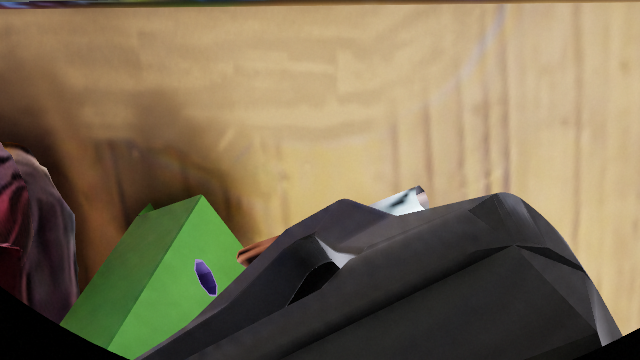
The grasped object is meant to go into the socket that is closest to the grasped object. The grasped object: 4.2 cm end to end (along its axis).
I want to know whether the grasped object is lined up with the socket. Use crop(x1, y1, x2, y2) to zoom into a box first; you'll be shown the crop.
crop(100, 160, 300, 360)
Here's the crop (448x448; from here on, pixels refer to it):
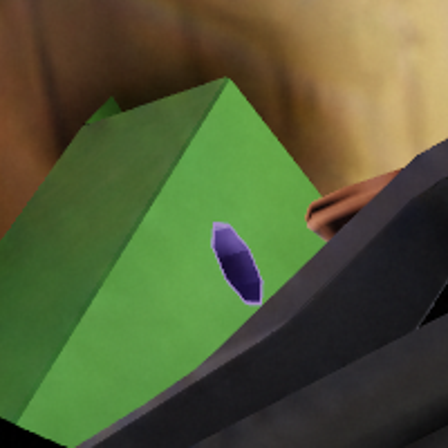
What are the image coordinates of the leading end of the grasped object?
[319, 242]
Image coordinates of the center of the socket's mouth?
[237, 264]
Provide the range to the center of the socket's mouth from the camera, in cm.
15.1 cm
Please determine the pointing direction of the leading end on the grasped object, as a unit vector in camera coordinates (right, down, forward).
[-0.80, 0.35, 0.49]
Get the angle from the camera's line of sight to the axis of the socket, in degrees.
49
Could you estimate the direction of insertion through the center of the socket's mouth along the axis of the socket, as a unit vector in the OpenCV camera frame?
[-0.83, 0.27, 0.49]
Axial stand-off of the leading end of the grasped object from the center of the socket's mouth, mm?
16.8 mm
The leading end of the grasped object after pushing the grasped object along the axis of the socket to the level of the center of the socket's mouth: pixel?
[184, 277]
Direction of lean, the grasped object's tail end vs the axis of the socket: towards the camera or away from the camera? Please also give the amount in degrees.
1 degree towards
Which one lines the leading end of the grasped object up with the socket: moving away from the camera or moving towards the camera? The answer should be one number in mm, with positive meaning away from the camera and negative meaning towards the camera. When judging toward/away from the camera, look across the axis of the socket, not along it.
7.9
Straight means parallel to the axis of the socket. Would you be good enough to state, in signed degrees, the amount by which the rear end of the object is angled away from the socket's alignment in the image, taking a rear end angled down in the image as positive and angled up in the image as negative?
-5°
